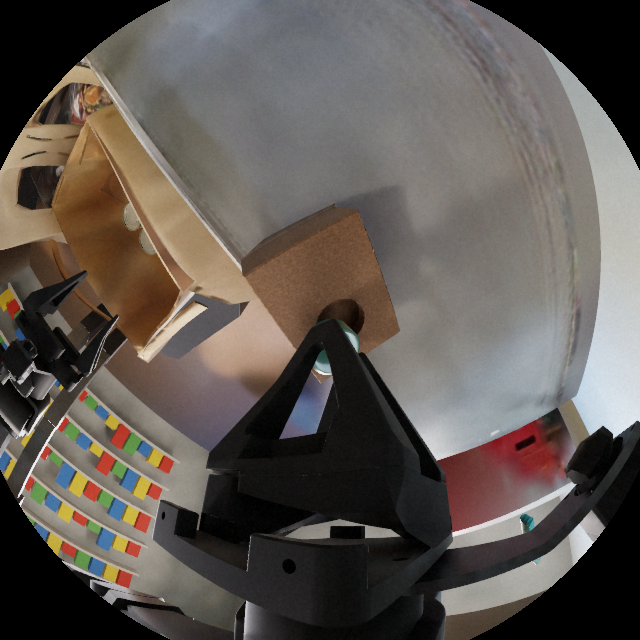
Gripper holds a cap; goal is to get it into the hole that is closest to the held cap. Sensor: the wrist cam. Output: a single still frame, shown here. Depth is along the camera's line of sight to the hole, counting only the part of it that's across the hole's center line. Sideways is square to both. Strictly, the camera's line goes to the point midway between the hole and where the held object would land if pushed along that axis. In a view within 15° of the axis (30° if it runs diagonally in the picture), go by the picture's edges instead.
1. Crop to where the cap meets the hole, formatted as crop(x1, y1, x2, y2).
crop(260, 280, 390, 410)
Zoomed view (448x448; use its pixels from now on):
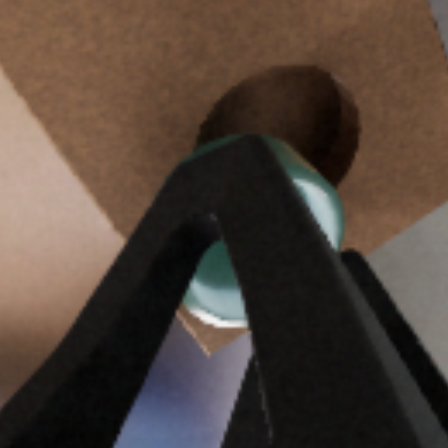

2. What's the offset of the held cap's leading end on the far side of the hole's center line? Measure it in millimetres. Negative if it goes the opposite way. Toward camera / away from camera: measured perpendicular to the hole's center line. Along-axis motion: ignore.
1

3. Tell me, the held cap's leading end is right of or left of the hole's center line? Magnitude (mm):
Left, 12 mm

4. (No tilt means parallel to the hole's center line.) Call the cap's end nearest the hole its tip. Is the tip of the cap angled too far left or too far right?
Too far left

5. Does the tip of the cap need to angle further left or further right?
Further right

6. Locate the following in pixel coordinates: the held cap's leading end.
(232, 214)

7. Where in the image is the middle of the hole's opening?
(279, 149)

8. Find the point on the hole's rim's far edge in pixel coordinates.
(318, 205)

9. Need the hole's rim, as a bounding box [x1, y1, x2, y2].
[191, 64, 360, 227]

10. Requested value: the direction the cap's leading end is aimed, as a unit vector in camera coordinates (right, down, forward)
[-0.38, -0.41, 0.83]

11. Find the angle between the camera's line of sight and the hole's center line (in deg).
38°

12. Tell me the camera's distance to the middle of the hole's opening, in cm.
13.5 cm

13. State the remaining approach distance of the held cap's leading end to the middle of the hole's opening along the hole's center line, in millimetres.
5 mm

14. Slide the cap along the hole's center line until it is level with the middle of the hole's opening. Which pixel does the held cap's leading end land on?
(221, 198)
